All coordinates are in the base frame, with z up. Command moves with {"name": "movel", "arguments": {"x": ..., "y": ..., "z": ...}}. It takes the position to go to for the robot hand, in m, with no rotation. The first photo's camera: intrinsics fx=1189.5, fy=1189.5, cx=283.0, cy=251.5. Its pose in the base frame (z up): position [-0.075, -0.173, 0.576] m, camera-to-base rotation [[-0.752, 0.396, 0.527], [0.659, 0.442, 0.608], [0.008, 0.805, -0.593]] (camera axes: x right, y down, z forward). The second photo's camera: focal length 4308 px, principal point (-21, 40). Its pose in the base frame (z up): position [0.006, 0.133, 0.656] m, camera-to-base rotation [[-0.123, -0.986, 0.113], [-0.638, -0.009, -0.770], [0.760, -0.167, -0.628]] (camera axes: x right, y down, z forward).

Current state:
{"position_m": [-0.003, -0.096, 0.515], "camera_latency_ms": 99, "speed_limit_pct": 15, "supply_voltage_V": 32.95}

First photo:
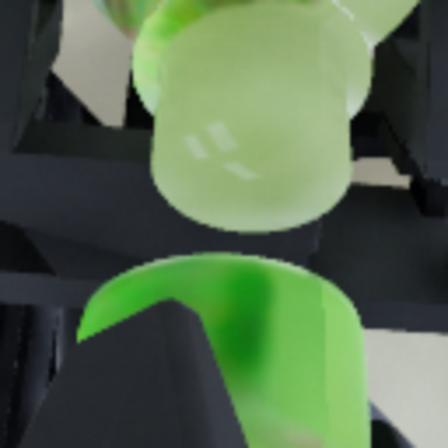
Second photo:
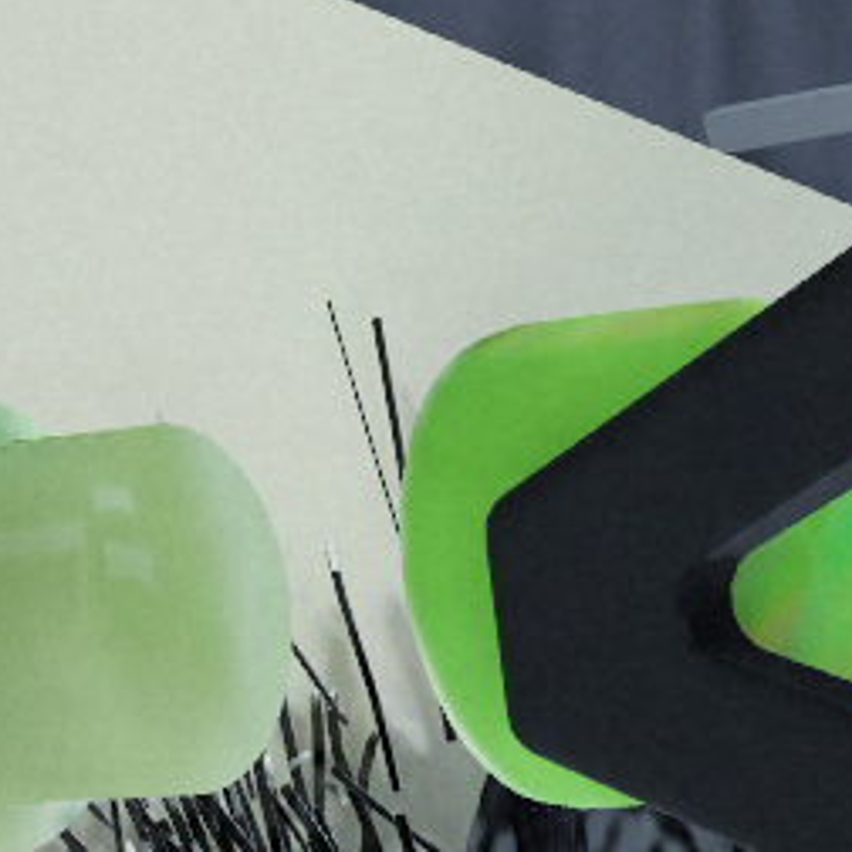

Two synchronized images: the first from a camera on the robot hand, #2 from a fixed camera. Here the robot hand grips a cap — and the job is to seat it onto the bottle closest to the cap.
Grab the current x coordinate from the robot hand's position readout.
-0.003

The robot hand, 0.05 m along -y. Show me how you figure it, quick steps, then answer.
Now at [-0.003, -0.096, 0.515]
Move by [0.000, -0.050, 0.000]
x: -0.003 + 0.000 = -0.003
y: -0.096 - 0.050 = -0.146
z: 0.515 + 0.000 = 0.515
=> {"name": "movel", "arguments": {"x": -0.003, "y": -0.146, "z": 0.515}}
